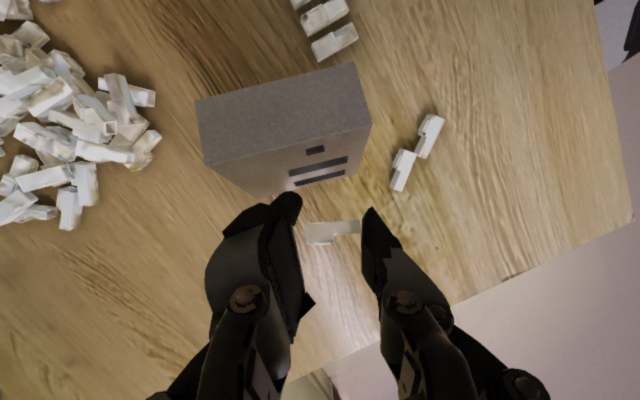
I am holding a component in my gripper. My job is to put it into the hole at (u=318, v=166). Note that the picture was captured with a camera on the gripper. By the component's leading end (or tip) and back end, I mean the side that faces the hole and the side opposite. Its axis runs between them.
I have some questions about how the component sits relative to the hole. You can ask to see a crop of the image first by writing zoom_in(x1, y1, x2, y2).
zoom_in(260, 140, 420, 300)
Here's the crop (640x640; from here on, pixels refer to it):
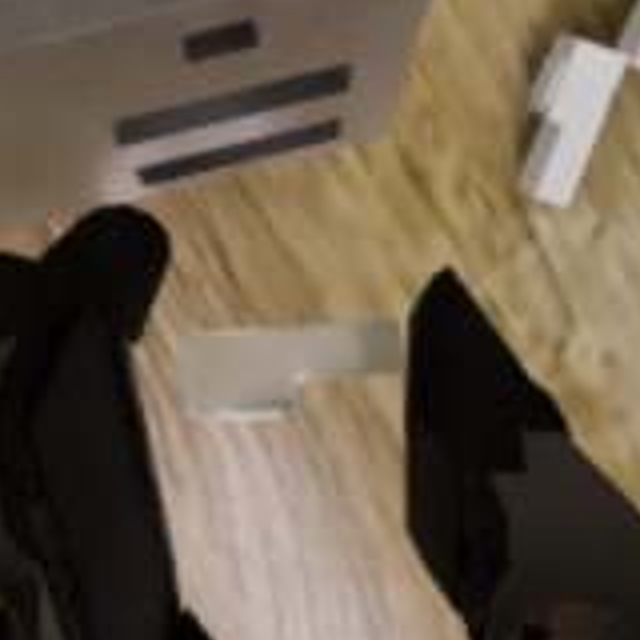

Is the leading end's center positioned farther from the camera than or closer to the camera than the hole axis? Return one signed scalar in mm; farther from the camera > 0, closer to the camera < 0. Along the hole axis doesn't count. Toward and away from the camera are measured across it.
15.3

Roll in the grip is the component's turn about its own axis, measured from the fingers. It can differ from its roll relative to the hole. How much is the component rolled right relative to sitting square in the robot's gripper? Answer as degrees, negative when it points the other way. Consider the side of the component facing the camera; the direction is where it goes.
1

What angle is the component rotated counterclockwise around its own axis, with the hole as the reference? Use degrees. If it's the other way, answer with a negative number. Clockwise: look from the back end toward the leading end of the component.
1

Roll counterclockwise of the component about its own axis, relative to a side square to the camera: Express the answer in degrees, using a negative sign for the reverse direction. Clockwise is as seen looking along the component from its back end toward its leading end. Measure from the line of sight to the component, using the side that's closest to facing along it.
0

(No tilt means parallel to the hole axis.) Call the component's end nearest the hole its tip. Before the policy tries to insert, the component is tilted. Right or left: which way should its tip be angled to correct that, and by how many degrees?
Left, 9 degrees

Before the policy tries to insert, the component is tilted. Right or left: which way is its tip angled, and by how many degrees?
Right, 9 degrees

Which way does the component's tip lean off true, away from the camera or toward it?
Toward

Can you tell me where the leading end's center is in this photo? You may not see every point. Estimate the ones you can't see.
(286, 326)

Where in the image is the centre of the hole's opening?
(232, 106)

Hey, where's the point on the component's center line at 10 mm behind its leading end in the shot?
(294, 410)

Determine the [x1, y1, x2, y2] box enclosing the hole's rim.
[105, 61, 353, 148]

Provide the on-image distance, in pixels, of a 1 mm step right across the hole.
9.2

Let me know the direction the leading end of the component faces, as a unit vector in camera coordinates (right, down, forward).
[-0.09, -1.00, 0.02]

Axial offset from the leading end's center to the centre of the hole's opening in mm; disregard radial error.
23.3 mm

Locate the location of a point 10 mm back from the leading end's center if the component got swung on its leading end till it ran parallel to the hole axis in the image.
(307, 409)

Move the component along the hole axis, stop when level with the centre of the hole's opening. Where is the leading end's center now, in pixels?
(240, 143)
